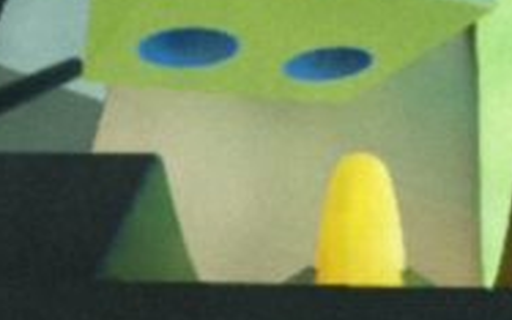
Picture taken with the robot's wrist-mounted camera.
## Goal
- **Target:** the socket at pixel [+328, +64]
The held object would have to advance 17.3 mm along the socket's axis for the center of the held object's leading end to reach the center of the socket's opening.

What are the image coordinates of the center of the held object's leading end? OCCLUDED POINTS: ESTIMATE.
(360, 153)
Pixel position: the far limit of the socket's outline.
(331, 79)
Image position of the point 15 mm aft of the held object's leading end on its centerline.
(360, 227)
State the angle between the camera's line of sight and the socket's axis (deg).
69
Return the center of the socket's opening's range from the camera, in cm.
15.4 cm
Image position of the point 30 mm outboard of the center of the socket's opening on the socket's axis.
(346, 208)
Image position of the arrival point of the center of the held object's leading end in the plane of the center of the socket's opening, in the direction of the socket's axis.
(350, 79)
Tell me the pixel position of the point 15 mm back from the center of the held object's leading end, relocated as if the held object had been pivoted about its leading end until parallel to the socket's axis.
(371, 226)
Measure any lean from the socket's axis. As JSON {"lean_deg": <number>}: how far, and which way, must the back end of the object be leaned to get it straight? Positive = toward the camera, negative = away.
{"lean_deg": 14}
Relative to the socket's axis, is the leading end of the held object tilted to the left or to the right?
Right
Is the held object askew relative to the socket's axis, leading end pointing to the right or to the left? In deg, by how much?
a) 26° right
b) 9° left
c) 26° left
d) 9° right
d
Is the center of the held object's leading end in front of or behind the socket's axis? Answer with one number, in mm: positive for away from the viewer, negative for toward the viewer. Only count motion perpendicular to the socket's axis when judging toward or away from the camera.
11
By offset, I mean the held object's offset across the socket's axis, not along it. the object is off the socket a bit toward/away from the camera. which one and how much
away, 11 mm
